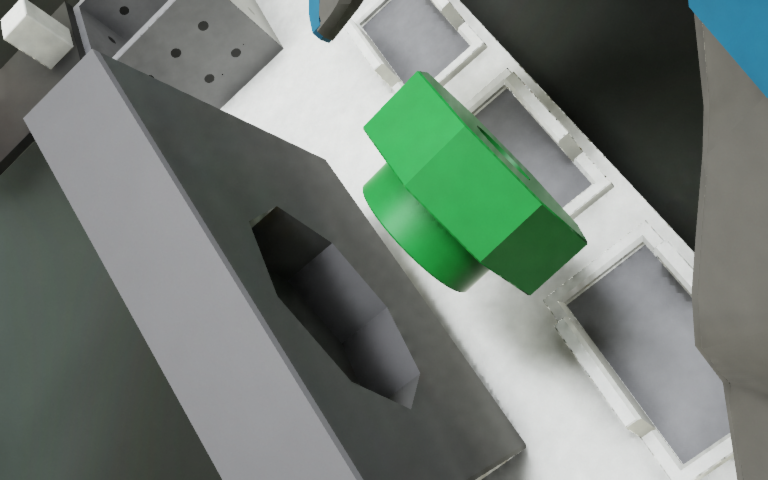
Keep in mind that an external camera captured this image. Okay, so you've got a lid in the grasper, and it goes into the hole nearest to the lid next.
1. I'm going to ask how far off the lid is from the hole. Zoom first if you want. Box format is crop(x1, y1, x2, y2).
crop(180, 90, 570, 480)
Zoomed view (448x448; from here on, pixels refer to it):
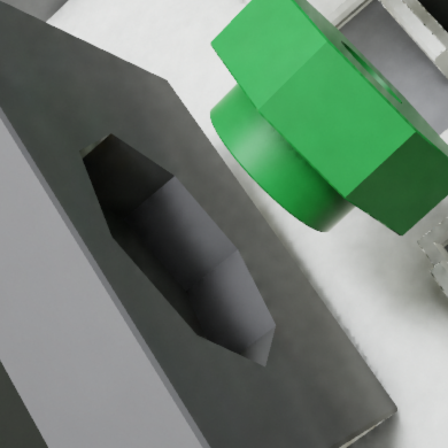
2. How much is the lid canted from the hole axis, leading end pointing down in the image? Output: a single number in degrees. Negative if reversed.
+5
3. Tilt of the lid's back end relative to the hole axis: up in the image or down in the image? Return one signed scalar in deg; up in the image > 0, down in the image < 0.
+5
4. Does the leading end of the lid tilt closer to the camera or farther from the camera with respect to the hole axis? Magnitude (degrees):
1° farther
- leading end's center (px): (270, 170)
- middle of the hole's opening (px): (184, 244)
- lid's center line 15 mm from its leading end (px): (335, 107)
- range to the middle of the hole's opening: 15.5 cm
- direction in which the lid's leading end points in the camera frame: [-0.69, 0.68, 0.23]
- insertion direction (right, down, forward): [-0.75, 0.62, 0.22]
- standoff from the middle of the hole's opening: 19.8 mm
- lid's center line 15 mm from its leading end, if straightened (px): (340, 112)
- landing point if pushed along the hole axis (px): (181, 242)
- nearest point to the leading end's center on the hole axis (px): (272, 172)
